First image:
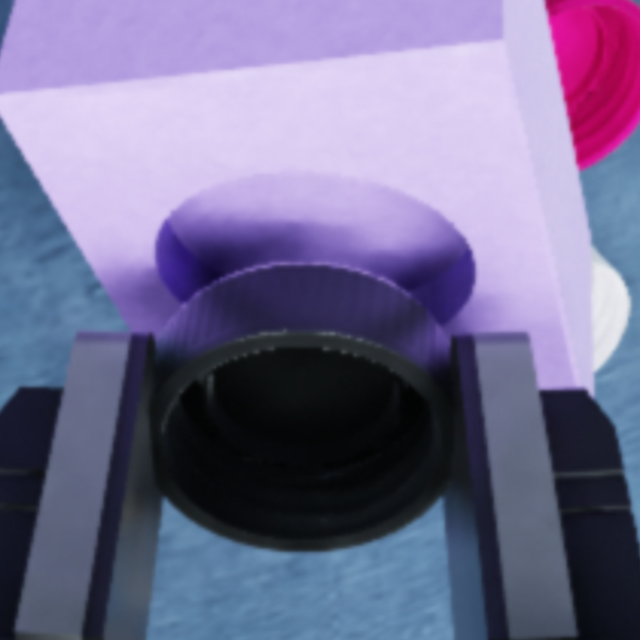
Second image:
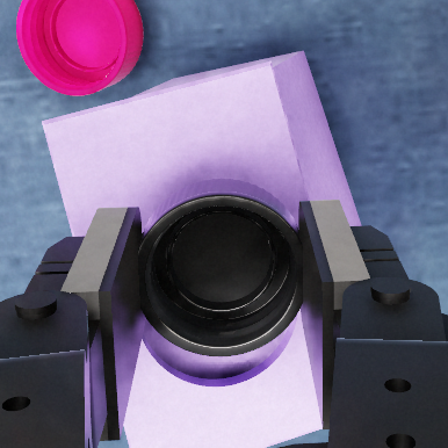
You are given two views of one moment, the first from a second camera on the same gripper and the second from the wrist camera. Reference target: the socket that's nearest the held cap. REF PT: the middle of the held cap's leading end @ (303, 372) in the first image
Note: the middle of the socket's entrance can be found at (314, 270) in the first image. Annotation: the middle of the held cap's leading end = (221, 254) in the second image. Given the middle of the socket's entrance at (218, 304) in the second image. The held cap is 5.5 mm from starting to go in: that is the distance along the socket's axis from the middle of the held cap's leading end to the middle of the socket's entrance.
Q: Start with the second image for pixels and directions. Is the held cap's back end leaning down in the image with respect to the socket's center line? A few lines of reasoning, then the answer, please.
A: Leading end at (221, 254)
10 mm back along its center line: (221, 276)
If it were straight, that would be at (225, 259)
The difference has a component of 17.5 px down in the image
At about 6.04 px/mm, that's 17.5 / 6.04 = 2.9 mm
Its back end leans asin(2.9 / 10) = 17° that way, so its leading end points up in the image
Answer: Yes
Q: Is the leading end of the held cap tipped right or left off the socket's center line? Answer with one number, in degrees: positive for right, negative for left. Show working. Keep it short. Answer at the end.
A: Leading end at (221, 254)
10 mm back along its center line: (221, 276)
If it were straight, that would be at (225, 259)
The difference has a component of 3.7 px left
At about 5.99 px/mm, that's 3.7 / 5.99 = 0.6 mm
Its back end leans asin(0.6 / 10) = 3° that way, so its leading end points right
Answer: +3
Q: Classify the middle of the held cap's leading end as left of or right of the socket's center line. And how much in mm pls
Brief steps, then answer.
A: Leading end at (221, 254), socket at (218, 304)
Gap along the axis ≈ 5.5 mm
Pushed straight in, it lands at (219, 251)
Its miss has a component of 1.6 px right
Scale that way ≈ 5.46 px/mm
Offset = 1.6 / 5.46 = 0.3 mm
Answer: 0.3 mm right
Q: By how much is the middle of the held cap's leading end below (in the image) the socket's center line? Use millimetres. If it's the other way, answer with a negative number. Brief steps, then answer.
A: Leading end at (221, 254), socket at (218, 304)
Gap along the axis ≈ 5.5 mm
Pushed straight in, it lands at (219, 251)
Its miss has a component of 52.6 px up in the image
Scale that way ≈ 5.5 px/mm
Offset = 52.6 / 5.5 = 9.6 mm
Answer: -9.6
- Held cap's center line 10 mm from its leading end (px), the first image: (301, 447)
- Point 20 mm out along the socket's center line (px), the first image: (294, 461)
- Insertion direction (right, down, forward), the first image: [0.12, -0.71, 0.69]
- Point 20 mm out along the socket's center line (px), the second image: (225, 321)
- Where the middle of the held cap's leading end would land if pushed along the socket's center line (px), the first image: (308, 324)
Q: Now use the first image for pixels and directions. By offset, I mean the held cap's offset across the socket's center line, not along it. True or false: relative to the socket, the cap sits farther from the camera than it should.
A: True
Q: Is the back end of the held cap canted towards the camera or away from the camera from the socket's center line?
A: Towards
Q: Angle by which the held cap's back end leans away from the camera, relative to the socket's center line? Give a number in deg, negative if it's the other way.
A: -17
